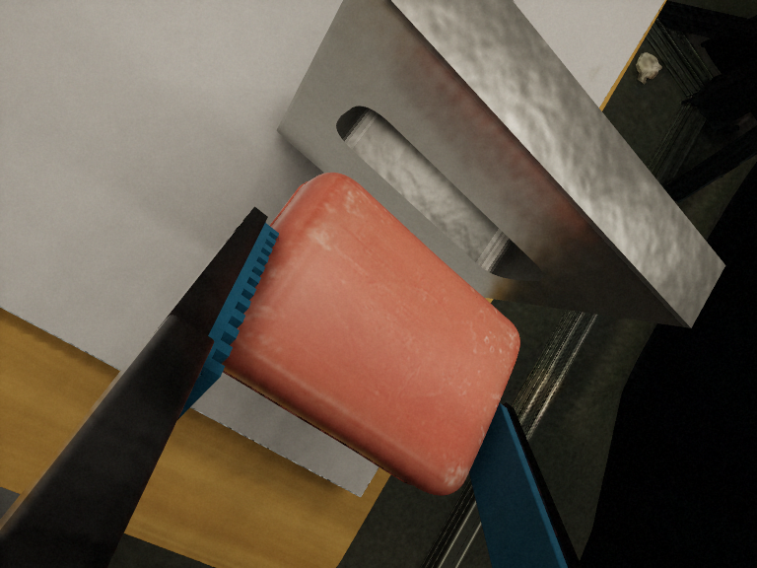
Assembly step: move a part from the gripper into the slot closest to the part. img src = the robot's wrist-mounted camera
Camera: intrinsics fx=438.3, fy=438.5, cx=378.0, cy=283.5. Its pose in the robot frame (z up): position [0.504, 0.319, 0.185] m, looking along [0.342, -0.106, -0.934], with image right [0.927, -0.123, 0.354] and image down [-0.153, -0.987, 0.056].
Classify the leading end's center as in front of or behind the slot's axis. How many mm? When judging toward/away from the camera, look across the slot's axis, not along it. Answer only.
in front, 10.3 mm
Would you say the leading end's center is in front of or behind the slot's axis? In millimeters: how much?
in front, 10.3 mm
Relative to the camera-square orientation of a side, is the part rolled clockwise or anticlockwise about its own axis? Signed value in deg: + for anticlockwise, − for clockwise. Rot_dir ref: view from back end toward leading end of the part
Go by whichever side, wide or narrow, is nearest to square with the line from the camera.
-26
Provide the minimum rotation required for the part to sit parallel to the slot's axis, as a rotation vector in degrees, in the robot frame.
[9, -9, -1]
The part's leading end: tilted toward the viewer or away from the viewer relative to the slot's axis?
away
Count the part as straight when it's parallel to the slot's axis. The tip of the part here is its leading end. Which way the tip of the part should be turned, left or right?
It should be turned to the right.
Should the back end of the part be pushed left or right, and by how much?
Left, 5°
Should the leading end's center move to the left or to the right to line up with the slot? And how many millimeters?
left, 4.4 mm
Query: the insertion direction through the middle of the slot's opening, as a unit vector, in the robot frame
[0.71, 0.70, 0.00]
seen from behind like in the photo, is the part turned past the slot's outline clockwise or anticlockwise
clockwise
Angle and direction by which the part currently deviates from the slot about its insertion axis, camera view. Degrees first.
2° clockwise
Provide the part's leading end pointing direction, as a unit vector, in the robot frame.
[0.68, 0.69, -0.23]
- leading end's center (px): (419, 258)
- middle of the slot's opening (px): (440, 204)
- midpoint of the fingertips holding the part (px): (381, 344)
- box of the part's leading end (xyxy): [320, 170, 512, 326]
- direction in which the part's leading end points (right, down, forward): [0.47, -0.80, 0.37]
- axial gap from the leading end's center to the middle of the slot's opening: 21.5 mm
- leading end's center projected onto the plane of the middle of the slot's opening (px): (459, 201)
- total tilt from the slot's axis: 13°
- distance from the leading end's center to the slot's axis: 11.2 mm
